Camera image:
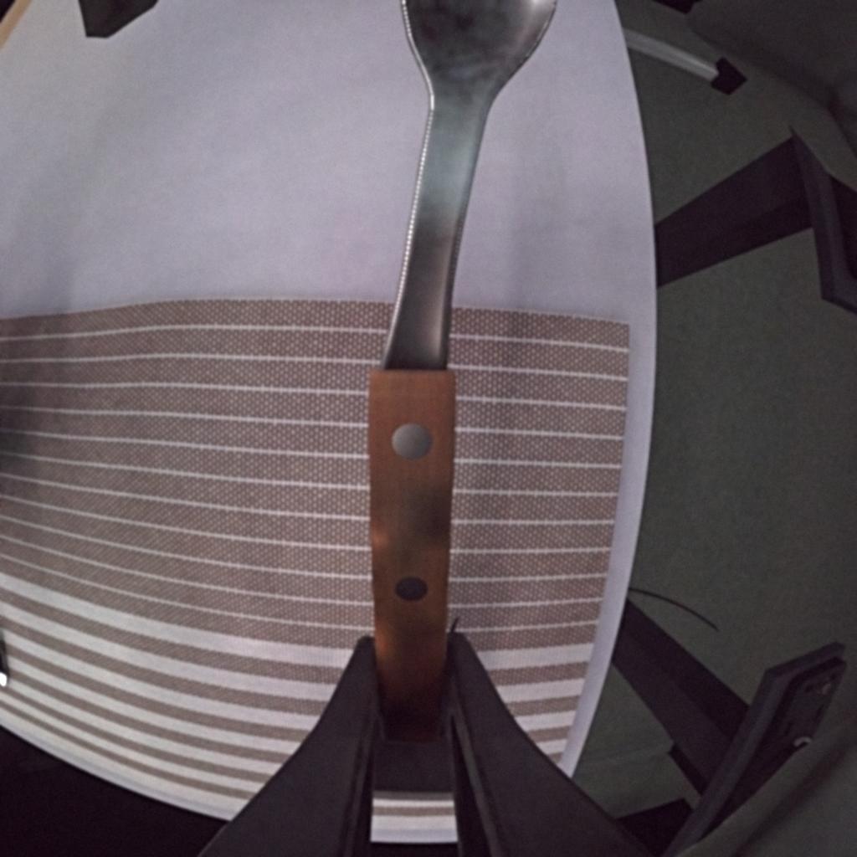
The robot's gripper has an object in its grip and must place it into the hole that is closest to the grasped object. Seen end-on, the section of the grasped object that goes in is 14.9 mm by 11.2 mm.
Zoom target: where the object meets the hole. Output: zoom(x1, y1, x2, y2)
zoom(330, 590, 540, 800)
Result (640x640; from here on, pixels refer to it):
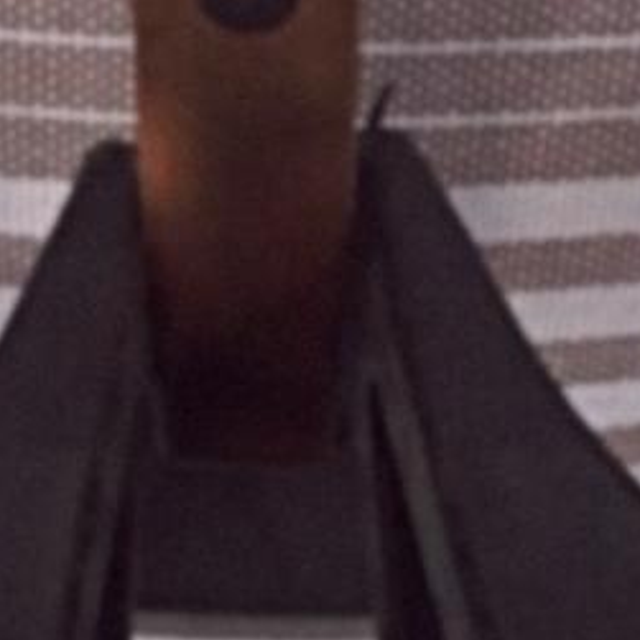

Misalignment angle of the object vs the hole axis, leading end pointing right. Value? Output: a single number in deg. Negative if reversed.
0

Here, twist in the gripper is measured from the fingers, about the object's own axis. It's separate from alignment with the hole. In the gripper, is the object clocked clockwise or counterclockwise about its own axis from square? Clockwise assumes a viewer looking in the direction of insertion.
Clockwise

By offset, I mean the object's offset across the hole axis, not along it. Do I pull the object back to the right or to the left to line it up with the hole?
right

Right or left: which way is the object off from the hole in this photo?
It's off to the left.

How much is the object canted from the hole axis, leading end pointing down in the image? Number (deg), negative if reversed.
15

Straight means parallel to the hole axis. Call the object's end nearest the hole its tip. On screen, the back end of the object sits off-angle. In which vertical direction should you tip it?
Down

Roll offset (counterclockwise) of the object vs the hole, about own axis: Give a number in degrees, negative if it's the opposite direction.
0

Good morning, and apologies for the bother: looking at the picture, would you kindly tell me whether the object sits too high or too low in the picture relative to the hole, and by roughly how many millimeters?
Too low, by 7.2 mm
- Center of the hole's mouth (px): (270, 392)
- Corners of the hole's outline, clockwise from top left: (192, 334), (350, 337), (352, 449), (187, 446)
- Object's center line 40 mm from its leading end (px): (253, 149)
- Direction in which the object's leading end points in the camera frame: [-0.04, 0.93, 0.36]
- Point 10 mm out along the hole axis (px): (273, 367)
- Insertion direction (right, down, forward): [-0.04, 0.80, 0.60]
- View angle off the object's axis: 29°

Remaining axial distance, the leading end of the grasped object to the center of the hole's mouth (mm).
Unclear from nearly end-on: roughly 3 to 19 mm. A look from the side would settle it.
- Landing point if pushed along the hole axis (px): (246, 457)
